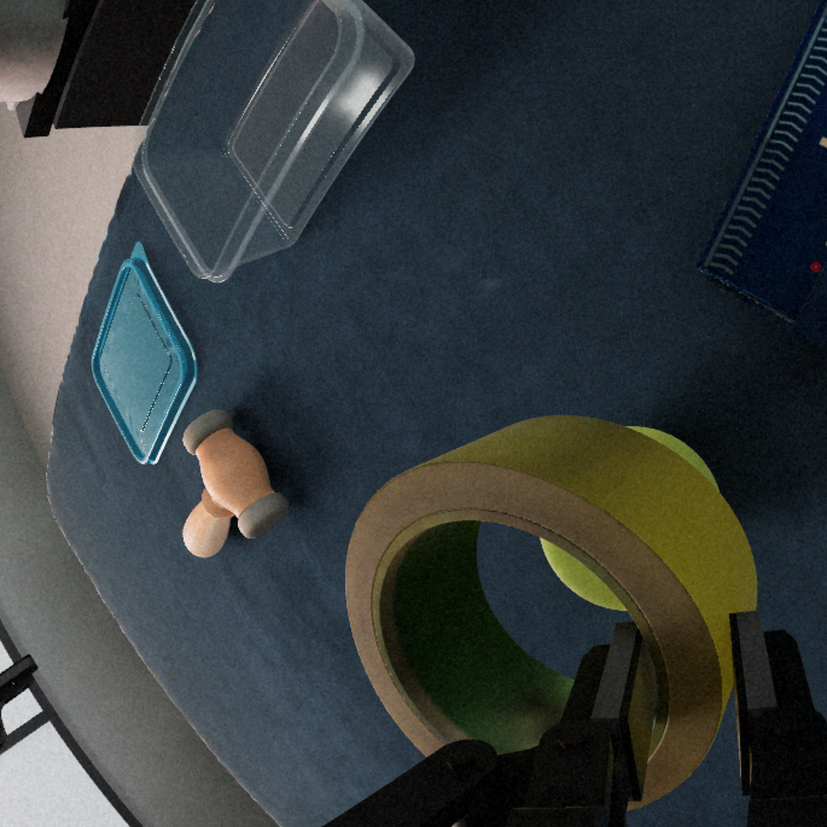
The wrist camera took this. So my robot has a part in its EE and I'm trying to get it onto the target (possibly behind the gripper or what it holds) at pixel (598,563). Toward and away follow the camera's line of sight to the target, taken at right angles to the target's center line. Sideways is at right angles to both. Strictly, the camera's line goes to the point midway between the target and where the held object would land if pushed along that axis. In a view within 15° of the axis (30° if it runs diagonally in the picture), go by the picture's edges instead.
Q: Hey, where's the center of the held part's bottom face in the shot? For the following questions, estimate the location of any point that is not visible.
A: (584, 583)
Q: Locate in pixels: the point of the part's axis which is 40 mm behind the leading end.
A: (522, 649)
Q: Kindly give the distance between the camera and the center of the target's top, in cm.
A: 19.4 cm
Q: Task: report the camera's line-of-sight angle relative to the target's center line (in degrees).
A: 38°
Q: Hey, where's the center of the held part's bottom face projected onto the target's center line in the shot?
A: (589, 576)
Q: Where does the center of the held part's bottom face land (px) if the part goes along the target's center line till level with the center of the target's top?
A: (593, 570)
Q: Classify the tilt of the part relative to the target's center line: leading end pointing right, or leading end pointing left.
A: right
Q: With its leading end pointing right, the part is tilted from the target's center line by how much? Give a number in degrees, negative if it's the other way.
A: +4
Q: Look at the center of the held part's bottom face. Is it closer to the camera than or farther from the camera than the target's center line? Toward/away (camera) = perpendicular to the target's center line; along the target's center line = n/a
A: farther
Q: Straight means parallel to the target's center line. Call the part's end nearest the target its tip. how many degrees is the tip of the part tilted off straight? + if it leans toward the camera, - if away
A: -5°
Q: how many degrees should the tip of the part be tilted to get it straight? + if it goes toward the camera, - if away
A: +5°
